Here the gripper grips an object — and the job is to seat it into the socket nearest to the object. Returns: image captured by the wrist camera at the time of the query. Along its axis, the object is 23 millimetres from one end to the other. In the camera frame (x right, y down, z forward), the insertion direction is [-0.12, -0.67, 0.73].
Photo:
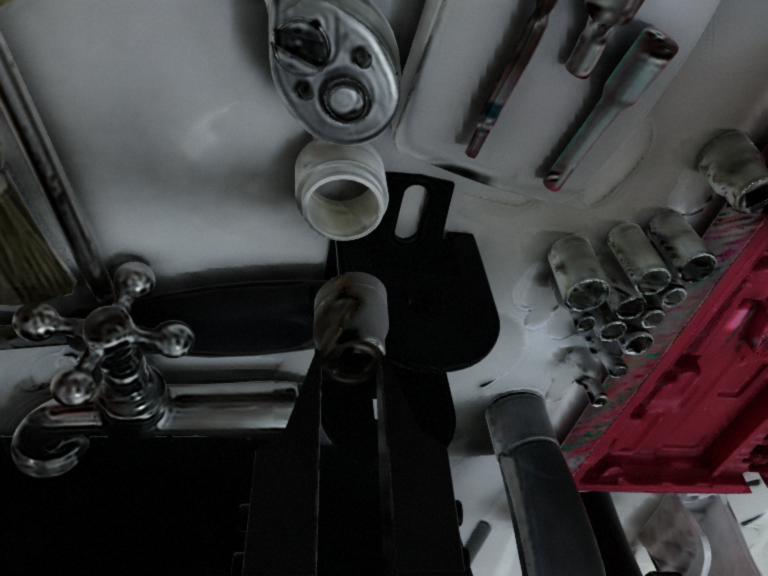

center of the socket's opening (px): [343, 209]
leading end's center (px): [350, 298]
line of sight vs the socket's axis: 36 degrees
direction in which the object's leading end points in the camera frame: [-0.05, -0.65, 0.76]
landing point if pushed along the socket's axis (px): [342, 235]
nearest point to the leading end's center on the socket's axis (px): [350, 271]
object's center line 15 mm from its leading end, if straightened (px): [354, 338]

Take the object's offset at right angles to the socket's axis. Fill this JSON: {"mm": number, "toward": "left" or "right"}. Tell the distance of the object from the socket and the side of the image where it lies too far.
{"mm": 1.1, "toward": "left"}

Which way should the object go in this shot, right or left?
It should go right.

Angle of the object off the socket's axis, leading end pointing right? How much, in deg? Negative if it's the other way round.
4

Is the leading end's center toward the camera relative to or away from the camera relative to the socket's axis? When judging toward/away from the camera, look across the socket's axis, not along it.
away

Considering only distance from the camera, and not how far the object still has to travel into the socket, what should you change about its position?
Move it closer to the camera

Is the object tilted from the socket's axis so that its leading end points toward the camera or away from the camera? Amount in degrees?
away, 2 degrees

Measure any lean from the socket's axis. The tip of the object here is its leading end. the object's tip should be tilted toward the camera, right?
yes
